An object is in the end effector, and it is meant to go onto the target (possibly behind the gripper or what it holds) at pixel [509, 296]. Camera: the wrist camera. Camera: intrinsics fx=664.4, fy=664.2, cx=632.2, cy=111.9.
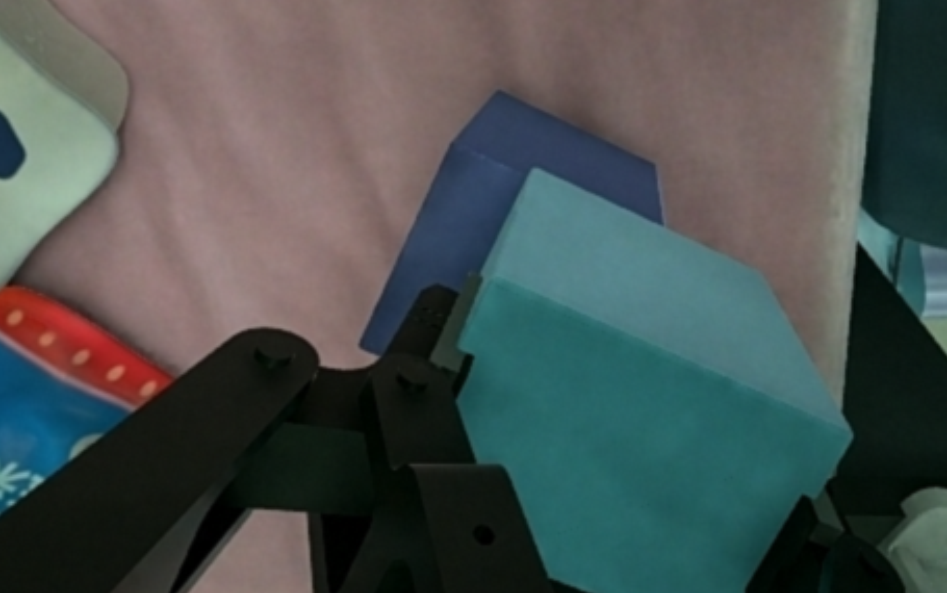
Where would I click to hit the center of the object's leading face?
x=594, y=327

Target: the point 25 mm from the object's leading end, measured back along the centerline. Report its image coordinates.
x=593, y=378

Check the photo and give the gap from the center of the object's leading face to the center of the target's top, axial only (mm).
6.3

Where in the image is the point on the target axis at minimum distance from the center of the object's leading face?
x=505, y=308

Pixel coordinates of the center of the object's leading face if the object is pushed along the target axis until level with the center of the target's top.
x=595, y=315

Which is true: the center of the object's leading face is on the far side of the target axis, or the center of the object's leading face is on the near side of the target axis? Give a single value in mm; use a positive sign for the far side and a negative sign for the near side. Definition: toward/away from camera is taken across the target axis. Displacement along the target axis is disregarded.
0.9

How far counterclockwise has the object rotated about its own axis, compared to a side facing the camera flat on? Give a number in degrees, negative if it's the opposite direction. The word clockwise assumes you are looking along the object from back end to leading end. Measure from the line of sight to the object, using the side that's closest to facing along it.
-25.4

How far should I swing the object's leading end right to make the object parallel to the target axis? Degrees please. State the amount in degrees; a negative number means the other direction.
1.4

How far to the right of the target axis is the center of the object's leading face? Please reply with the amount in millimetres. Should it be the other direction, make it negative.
25.2

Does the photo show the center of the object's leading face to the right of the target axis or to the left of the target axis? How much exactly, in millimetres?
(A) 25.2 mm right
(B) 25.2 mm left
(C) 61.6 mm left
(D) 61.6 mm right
A

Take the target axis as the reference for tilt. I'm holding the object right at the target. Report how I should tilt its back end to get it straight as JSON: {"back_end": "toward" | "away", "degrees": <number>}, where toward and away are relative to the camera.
{"back_end": "away", "degrees": 4.4}

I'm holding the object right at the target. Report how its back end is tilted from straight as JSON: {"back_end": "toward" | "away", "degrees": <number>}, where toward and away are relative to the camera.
{"back_end": "toward", "degrees": 4.4}
